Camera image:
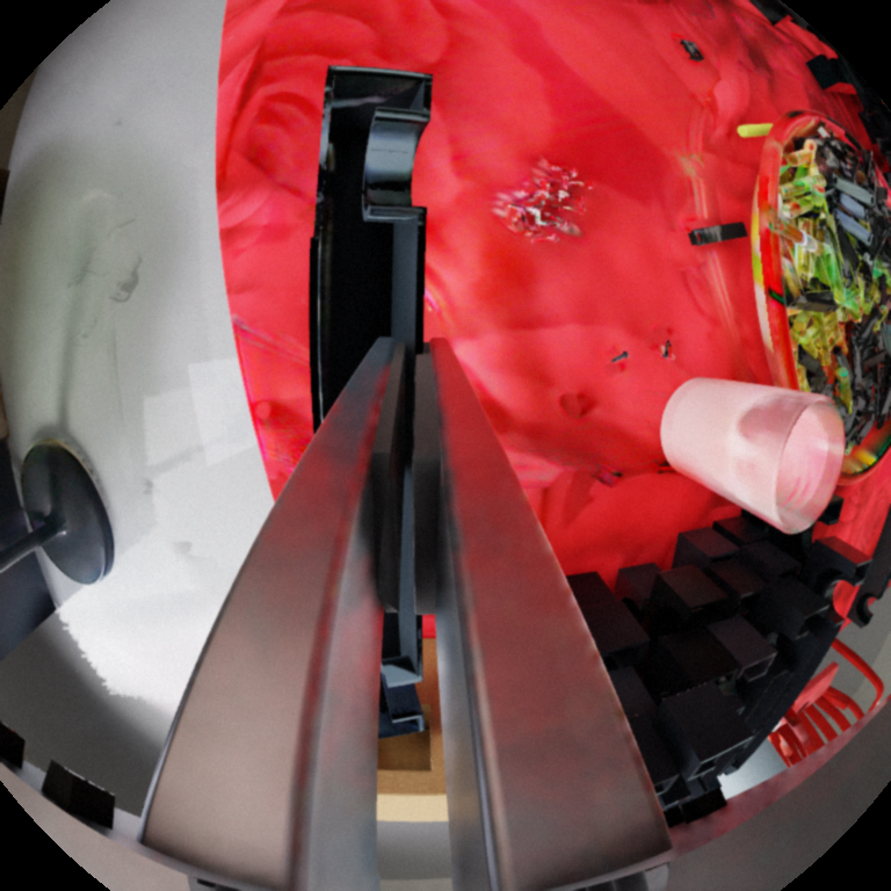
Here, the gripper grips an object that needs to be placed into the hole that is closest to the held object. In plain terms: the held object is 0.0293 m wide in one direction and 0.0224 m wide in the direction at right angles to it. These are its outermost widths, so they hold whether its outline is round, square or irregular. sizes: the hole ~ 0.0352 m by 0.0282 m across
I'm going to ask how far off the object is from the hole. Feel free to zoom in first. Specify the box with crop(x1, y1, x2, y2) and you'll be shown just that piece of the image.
crop(300, 610, 470, 780)
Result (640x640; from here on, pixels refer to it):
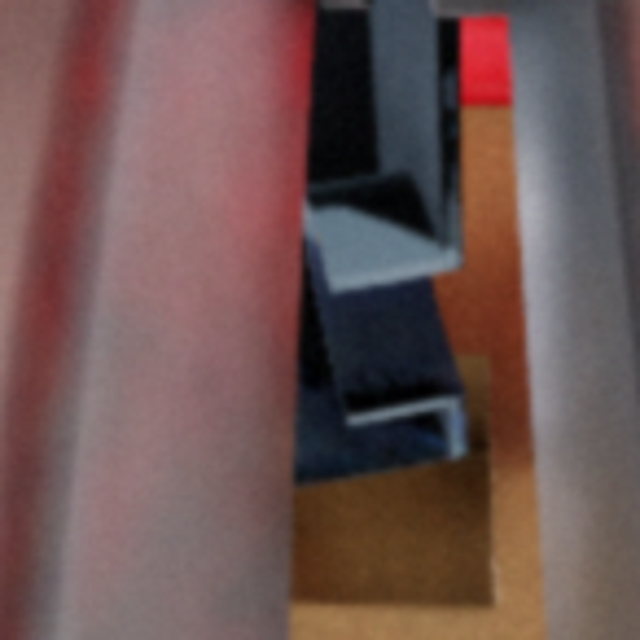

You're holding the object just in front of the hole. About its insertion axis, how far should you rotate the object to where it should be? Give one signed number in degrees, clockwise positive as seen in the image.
+14.9°

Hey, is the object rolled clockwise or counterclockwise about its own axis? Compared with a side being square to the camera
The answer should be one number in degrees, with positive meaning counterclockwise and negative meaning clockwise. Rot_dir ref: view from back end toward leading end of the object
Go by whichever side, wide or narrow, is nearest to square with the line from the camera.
5.3

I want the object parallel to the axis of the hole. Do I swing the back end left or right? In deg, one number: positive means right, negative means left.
0.5

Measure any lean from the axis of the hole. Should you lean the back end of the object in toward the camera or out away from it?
away

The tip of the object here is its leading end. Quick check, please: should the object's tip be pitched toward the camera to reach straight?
Yes

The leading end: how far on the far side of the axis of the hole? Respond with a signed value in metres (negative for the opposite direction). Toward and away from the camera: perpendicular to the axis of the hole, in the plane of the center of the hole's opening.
0.0068

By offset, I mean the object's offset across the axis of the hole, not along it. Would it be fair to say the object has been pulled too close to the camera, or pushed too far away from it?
pushed
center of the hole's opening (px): [360, 472]
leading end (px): [327, 366]
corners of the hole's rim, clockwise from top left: [245, 349], [488, 355], [497, 606], [212, 597]
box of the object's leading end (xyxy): [202, 248, 467, 495]
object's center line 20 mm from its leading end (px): [312, 259]
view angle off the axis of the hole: 33.1°
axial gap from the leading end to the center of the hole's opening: 0.0120 m
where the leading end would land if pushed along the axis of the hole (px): [335, 426]
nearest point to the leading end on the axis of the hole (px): [353, 413]
